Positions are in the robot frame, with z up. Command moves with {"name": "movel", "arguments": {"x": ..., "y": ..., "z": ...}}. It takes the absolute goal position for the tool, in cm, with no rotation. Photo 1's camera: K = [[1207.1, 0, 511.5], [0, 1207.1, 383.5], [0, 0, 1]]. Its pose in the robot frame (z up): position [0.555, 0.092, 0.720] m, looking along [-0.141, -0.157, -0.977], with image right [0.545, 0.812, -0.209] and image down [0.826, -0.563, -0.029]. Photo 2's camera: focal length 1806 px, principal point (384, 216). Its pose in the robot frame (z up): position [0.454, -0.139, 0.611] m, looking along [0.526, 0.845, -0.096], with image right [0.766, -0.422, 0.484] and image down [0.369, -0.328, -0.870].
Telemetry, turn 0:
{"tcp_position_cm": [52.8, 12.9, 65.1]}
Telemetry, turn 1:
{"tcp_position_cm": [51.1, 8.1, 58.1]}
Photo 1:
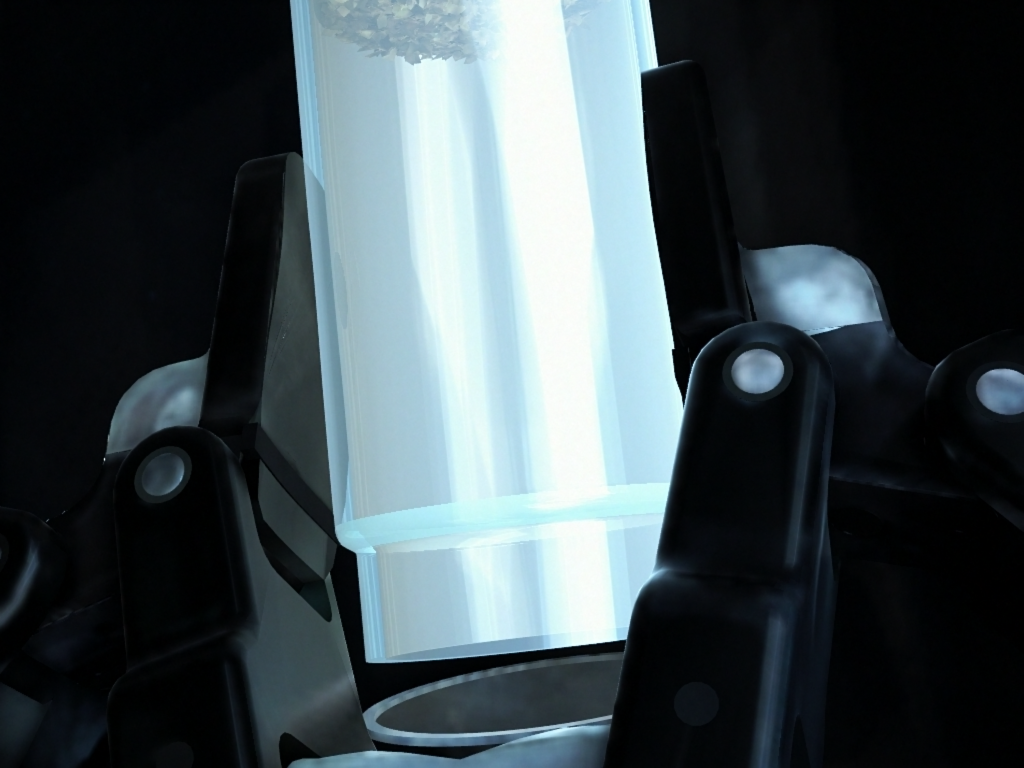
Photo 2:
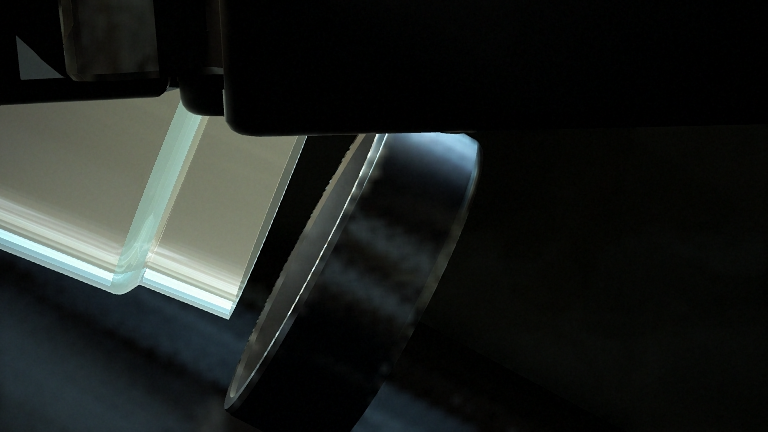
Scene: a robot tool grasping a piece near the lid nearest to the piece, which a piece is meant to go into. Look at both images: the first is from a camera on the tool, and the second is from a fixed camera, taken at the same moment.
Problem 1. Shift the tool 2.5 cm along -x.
{"name": "movel", "arguments": {"x": 48.6, "y": 8.1, "z": 58.1}}

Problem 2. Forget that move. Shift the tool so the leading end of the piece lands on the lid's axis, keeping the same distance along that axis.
{"name": "movel", "arguments": {"x": 51.0, "y": 8.0, "z": 57.4}}
